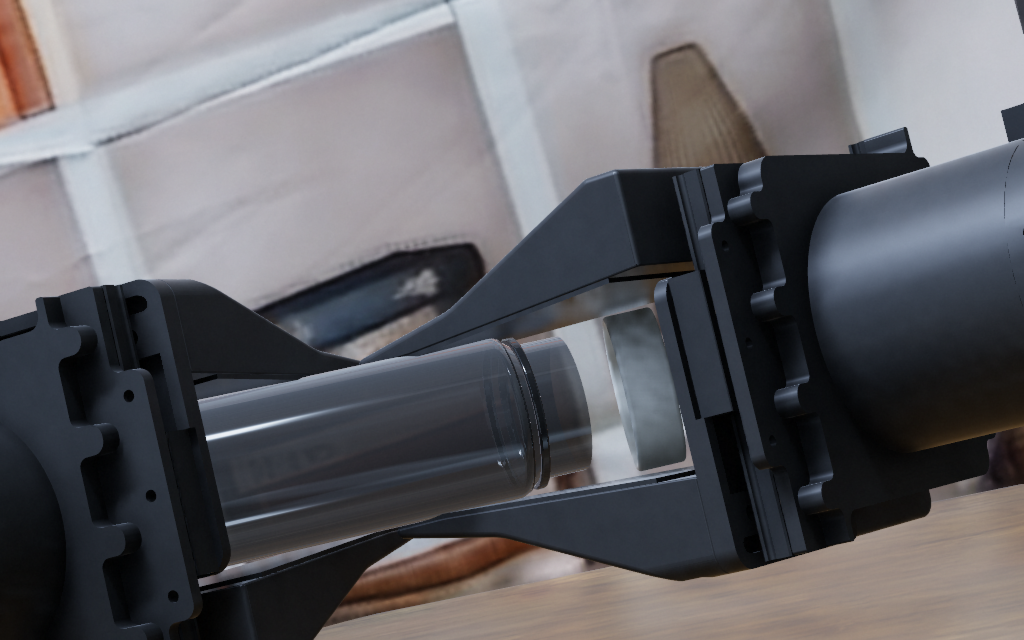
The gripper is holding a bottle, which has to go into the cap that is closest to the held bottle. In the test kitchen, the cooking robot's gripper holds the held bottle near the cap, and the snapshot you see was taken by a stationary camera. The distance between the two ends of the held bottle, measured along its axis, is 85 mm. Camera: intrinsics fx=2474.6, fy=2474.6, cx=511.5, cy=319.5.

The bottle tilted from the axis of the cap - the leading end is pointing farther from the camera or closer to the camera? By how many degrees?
farther, 10.6 deg
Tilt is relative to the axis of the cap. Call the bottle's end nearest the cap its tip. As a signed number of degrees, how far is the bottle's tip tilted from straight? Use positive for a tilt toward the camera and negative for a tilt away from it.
-10.6°
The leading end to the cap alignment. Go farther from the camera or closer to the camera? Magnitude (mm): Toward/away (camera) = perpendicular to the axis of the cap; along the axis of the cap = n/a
Hard to tell from this view: somewhere between 3 mm closer and 12 mm farther. I'd look again from closer, or from another side.
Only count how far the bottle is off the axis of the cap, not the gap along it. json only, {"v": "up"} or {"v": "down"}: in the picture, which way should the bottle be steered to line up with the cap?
{"v": "down"}
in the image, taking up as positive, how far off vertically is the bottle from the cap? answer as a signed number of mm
+1 mm
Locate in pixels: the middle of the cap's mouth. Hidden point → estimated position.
(620, 394)
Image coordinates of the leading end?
(570, 403)
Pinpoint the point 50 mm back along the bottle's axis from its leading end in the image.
(352, 451)
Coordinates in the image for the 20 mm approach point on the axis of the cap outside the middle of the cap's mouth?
(533, 414)
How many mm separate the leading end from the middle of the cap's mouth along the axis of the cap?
12 mm
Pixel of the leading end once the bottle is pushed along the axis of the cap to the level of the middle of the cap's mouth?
(621, 391)
